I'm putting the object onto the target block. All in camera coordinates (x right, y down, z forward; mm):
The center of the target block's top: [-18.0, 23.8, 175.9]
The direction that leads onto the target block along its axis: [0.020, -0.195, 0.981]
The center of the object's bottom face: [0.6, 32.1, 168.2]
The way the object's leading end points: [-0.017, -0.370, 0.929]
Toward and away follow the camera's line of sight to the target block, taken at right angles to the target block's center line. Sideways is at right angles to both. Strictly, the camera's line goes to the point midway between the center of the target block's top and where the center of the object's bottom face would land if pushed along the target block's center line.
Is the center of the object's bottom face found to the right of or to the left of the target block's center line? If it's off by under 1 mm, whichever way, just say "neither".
right

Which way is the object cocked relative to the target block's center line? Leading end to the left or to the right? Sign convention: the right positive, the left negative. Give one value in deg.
-4

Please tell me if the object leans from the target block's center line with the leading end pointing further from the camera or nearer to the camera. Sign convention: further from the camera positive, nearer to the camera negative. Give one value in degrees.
-10

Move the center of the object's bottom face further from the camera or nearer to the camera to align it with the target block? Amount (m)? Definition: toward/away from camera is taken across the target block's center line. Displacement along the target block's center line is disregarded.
nearer, 0.0028 m
